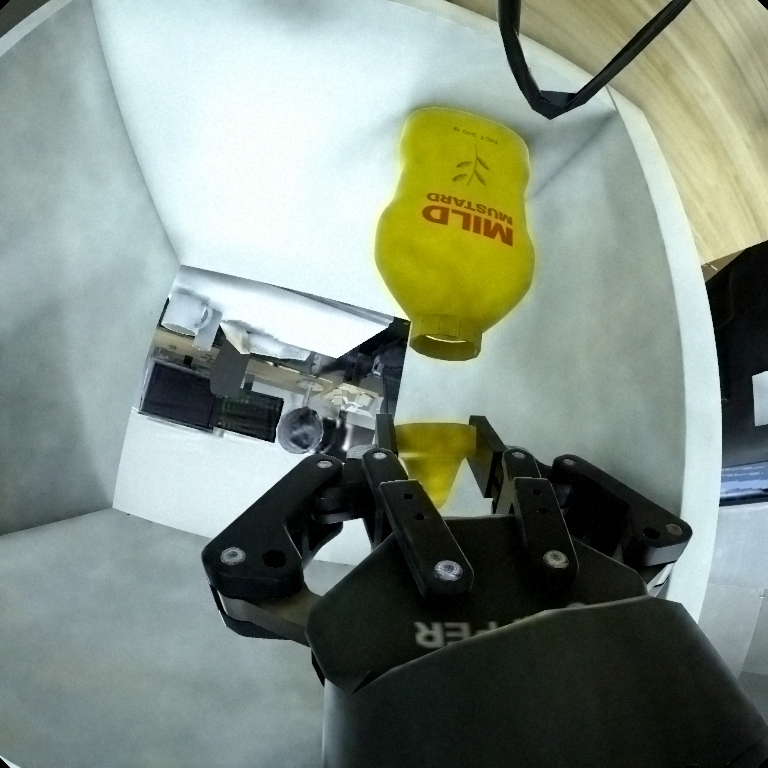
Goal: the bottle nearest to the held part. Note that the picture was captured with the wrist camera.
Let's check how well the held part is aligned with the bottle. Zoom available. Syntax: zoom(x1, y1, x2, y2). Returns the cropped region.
zoom(290, 300, 530, 540)
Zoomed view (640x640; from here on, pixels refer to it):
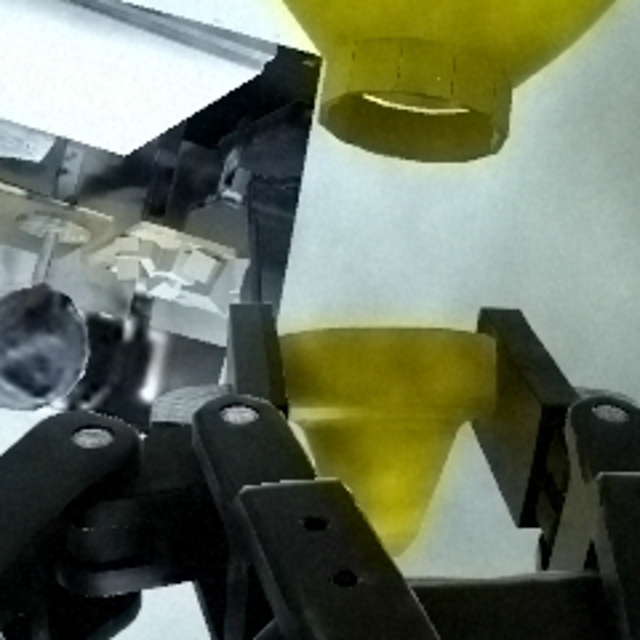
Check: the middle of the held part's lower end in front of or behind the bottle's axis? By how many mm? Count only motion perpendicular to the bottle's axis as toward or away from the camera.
behind, 6.9 mm
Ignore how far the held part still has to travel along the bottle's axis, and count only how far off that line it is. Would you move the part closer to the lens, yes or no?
Yes
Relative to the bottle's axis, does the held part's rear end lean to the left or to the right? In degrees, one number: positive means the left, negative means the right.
-9
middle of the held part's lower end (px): (380, 343)
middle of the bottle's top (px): (411, 129)
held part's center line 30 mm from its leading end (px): (379, 525)
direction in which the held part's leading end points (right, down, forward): [0.02, -0.97, 0.26]
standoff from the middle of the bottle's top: 35.4 mm
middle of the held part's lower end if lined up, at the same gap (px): (381, 337)
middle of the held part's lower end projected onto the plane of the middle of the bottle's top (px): (409, 143)
